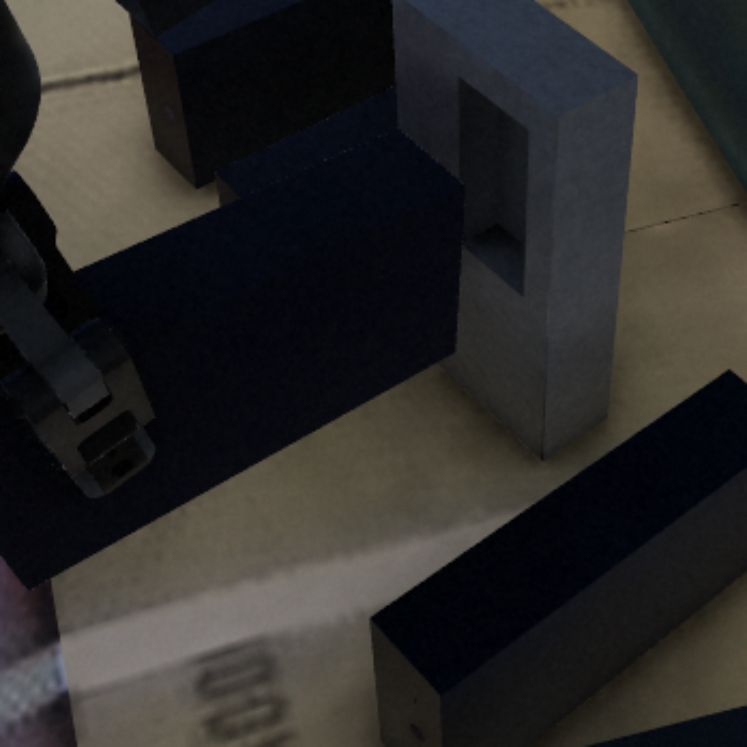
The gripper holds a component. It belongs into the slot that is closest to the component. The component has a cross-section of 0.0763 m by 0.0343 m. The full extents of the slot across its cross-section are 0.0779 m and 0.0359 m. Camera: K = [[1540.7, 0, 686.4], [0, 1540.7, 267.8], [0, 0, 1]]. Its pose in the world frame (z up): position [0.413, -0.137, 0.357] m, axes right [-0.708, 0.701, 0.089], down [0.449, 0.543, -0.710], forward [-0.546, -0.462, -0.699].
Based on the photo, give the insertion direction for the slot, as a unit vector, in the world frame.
[-1.00, 0.00, 0.00]

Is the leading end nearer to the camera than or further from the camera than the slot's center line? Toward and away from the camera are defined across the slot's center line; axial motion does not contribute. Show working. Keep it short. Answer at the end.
Leading end at (428, 244), slot at (492, 190)
Gap along the axis ≈ 33.1 mm
Pushed straight in, it lands at (505, 201)
Its miss has a component of 6.7 px nearer to the camera
Scale that way ≈ 1.39 px/mm
Offset = 6.7 / 1.39 = 4.8 mm
Answer: Nearer

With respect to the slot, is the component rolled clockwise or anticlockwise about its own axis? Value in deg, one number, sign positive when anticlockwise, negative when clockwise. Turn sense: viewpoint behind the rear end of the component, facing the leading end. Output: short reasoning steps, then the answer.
Across its leading end, its midline runs from (397, 215) to (461, 273)
Matched to the slot, that would run from (397, 216) to (461, 272)
So it's rolled about 1° clockwise
Answer: -1

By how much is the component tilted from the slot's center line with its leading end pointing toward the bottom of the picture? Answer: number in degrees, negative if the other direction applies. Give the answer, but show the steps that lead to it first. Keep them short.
Leading end at (428, 244)
50 mm back along its center line: (300, 308)
If it were straight, that would be at (301, 314)
The difference has a component of 5.6 px toward the top of the picture
At about 3.22 px/mm, that's 5.6 / 3.22 = 1.7 mm
Its rear end leans asin(1.7 / 50) = 2° that way, so its leading end points toward the bottom of the picture
Answer: 2

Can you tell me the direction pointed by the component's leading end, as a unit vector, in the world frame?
[-1.00, 0.00, -0.05]

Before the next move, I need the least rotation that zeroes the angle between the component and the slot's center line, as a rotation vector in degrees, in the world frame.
[0, 3, 0]
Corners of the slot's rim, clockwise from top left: (458, 75), (528, 130), (524, 298), (460, 243)
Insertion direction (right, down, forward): [0.71, -0.45, 0.55]
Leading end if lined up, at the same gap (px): (415, 232)
